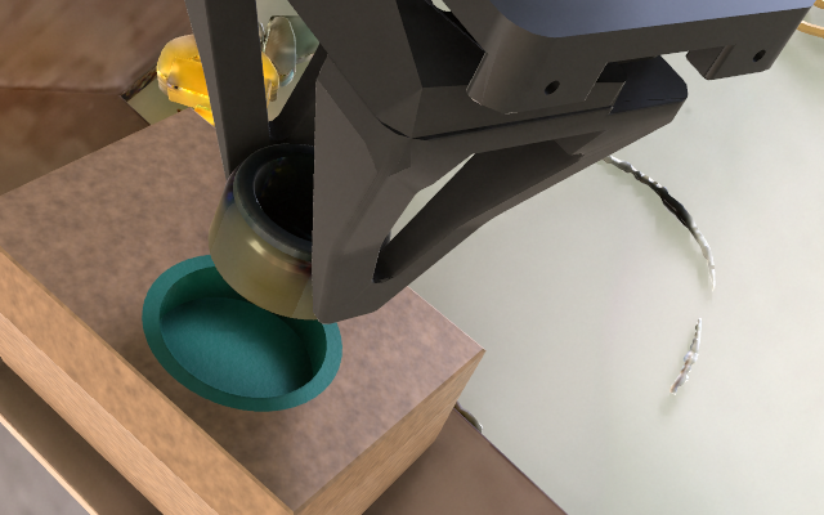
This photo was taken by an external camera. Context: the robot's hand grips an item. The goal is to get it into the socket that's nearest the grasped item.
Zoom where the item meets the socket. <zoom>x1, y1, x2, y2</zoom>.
<zoom>150, 130, 490, 470</zoom>
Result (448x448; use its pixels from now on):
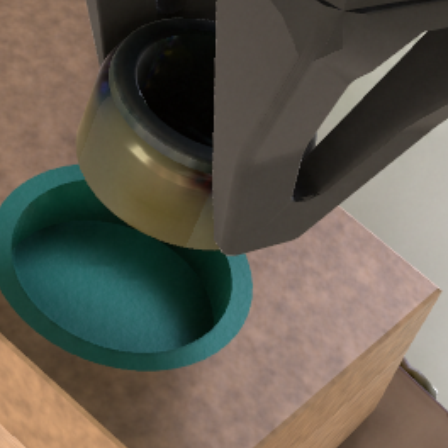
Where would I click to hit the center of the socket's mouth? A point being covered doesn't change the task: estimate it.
(123, 262)
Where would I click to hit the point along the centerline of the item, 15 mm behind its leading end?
(212, 102)
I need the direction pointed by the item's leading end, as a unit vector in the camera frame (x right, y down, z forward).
[-0.35, 0.67, 0.65]
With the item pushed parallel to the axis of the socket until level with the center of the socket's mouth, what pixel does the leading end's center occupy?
(149, 251)
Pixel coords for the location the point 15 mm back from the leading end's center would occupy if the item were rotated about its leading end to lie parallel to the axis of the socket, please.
(210, 101)
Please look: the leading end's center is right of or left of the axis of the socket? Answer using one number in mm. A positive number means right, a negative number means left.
+3.3
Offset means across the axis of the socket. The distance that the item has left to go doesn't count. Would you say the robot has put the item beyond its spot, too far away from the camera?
Yes
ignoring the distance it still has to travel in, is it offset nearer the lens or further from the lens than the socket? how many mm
further from the lens, 4.4 mm
